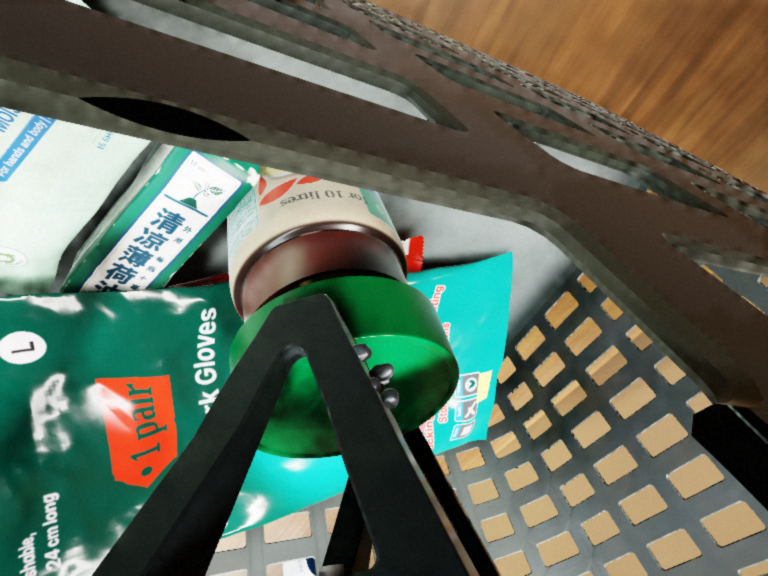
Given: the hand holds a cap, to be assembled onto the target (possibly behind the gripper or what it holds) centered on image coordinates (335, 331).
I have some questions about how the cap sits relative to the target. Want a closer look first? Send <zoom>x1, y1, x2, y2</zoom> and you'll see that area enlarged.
<zoom>90, 120, 460, 490</zoom>
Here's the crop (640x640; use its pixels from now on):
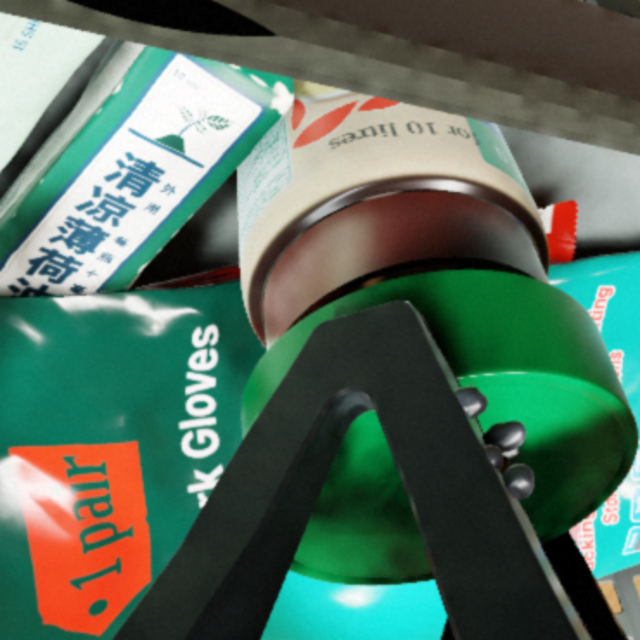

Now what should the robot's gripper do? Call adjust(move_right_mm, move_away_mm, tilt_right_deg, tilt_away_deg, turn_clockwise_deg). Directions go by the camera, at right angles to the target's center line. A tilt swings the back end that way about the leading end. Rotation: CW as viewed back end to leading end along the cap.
adjust(0.0, 3.5, 1, 0, 0)

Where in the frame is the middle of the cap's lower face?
(432, 398)

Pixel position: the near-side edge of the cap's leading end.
(401, 276)

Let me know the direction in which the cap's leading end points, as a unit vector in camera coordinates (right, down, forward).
[-0.25, -0.71, 0.66]

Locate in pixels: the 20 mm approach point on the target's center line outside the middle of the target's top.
(445, 450)

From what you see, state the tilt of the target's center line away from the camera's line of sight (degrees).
52.9

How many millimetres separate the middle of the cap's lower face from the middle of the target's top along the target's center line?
10.6 mm

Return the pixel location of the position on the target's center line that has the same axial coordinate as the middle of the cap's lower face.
(435, 408)

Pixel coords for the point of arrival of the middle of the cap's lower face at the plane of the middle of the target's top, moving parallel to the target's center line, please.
(421, 355)
